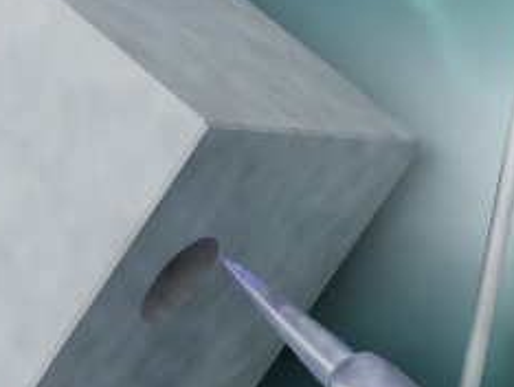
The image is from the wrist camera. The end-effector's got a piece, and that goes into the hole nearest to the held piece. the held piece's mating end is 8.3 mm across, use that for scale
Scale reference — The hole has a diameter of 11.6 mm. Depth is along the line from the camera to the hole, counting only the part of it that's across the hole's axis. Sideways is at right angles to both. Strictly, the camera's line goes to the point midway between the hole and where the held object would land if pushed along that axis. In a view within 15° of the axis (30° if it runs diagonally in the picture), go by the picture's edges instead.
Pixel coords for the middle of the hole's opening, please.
x=180, y=279

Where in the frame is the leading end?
x=221, y=256

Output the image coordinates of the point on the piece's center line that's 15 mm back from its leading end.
x=307, y=339

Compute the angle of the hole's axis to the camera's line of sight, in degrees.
68°

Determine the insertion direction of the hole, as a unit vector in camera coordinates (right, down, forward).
[-0.74, -0.55, 0.38]

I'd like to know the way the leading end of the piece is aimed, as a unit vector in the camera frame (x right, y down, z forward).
[-0.67, -0.48, 0.57]

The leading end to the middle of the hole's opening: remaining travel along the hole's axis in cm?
0.19 cm

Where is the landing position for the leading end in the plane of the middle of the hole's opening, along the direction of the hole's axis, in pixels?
x=209, y=245

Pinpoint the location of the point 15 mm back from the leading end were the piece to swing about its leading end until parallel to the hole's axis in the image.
x=320, y=343

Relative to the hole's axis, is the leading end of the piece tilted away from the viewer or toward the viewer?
Away

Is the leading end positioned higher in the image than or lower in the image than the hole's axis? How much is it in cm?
Higher, 0.47 cm

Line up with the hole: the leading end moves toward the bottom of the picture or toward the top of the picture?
Down
